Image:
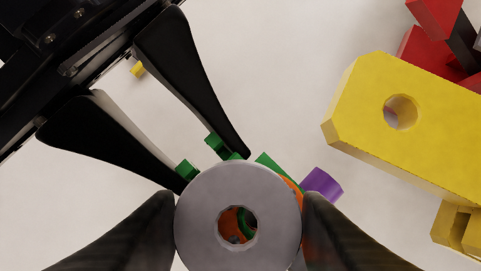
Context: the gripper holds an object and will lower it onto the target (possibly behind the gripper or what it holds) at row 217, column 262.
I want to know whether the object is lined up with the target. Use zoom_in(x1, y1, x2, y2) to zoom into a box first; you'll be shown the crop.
zoom_in(70, 11, 330, 271)
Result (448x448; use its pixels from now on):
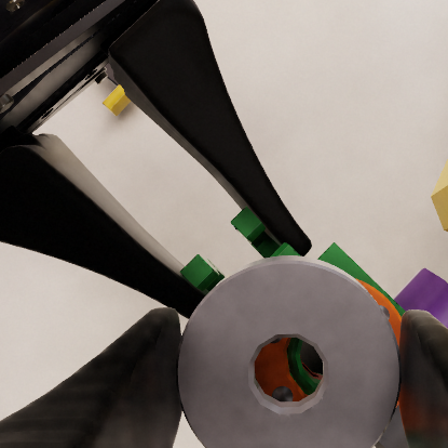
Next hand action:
Tilt the object's rear end 11° up in the image, pivoting on its leading end. Move the object 10 mm right. Then push it straight on.
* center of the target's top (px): (331, 355)
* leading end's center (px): (289, 358)
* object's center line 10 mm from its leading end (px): (288, 373)
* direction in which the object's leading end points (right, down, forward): [0.01, -0.03, 1.00]
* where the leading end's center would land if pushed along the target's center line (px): (289, 354)
